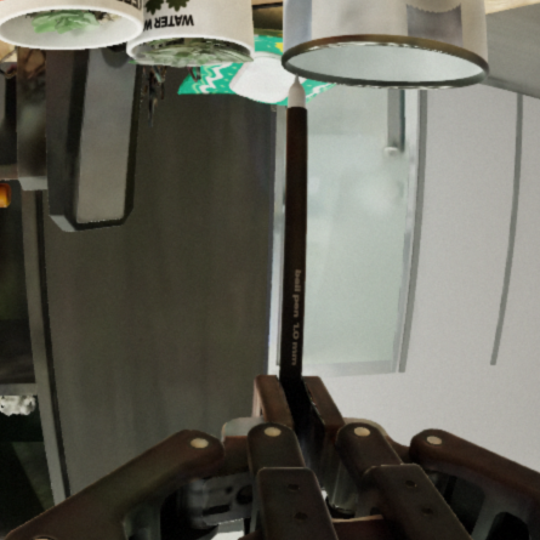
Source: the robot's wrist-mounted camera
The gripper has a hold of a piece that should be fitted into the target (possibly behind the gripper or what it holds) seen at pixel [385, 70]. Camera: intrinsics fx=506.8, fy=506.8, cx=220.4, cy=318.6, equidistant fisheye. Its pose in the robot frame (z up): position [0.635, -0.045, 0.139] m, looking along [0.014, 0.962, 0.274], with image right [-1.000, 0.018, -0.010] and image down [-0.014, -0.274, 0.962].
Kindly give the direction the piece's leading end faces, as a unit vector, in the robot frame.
[-0.03, 0.28, -0.96]
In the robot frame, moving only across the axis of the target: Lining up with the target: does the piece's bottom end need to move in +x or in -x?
-x
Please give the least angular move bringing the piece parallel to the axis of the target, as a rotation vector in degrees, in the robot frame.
[-17, -2, 0]
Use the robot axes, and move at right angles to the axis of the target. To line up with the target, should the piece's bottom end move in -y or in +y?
-y
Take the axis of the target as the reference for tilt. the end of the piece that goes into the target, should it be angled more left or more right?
right
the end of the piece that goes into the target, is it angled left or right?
left
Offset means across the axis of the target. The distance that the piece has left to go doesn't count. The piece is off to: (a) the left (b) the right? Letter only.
a
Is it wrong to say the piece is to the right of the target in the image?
Yes
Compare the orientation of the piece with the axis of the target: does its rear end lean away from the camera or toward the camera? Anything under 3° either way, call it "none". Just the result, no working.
toward
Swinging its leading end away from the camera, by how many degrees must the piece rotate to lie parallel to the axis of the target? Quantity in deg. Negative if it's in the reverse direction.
-16
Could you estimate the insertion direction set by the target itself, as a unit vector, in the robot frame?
[0.00, 0.00, -1.00]
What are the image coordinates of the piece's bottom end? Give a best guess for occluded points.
(296, 73)
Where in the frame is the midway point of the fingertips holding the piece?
(285, 398)
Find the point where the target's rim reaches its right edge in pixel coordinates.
(481, 79)
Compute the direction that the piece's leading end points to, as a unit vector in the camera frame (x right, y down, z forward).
[0.04, -1.00, 0.01]
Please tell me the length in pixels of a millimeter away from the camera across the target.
0.6
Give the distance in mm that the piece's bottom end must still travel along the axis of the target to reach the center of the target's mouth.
3 mm
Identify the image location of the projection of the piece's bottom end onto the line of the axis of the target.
(385, 77)
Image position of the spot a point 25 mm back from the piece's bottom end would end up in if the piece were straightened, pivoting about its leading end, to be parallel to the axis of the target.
(296, 141)
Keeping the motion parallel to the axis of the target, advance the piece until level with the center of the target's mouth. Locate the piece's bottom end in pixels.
(296, 66)
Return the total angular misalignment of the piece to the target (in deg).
17
